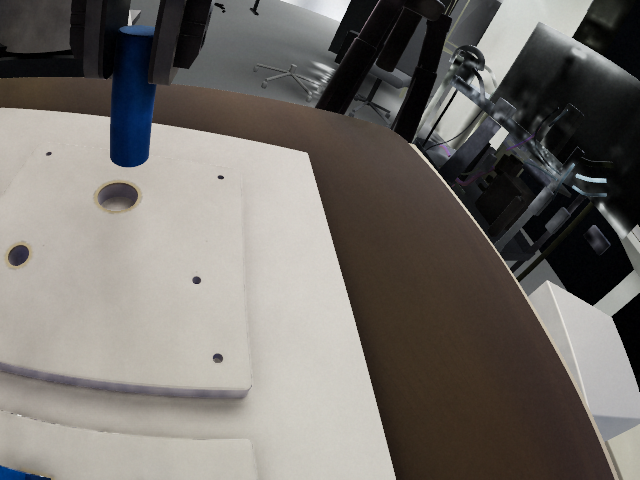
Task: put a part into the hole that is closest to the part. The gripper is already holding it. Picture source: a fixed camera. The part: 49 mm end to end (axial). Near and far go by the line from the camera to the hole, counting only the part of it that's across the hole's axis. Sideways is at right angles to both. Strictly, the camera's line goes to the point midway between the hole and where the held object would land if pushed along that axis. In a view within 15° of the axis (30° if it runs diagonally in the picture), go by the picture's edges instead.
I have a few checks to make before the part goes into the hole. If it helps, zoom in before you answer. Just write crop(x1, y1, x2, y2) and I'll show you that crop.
crop(0, 0, 280, 280)
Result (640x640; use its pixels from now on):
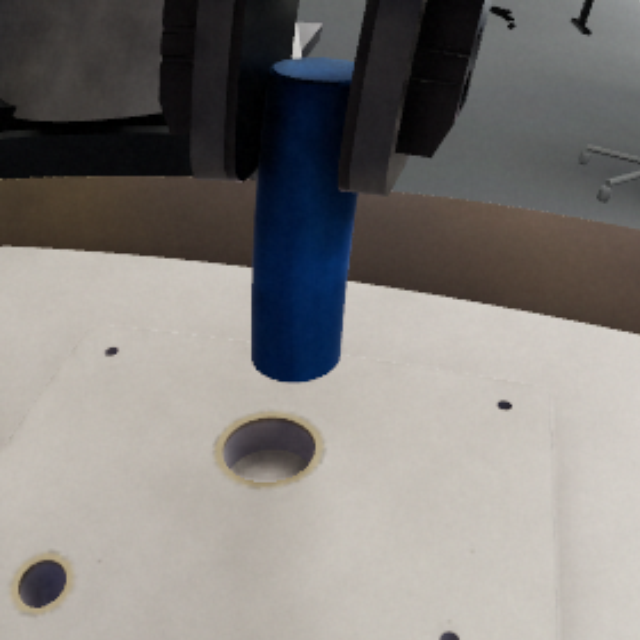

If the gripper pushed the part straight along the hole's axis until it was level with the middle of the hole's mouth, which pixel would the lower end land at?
(294, 448)

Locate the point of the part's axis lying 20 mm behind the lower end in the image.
(300, 251)

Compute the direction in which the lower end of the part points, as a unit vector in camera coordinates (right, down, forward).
[-0.36, 0.67, 0.65]

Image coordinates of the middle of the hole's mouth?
(268, 447)

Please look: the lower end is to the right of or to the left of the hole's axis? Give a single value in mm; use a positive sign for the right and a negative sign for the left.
5.0

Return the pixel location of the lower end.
(295, 357)
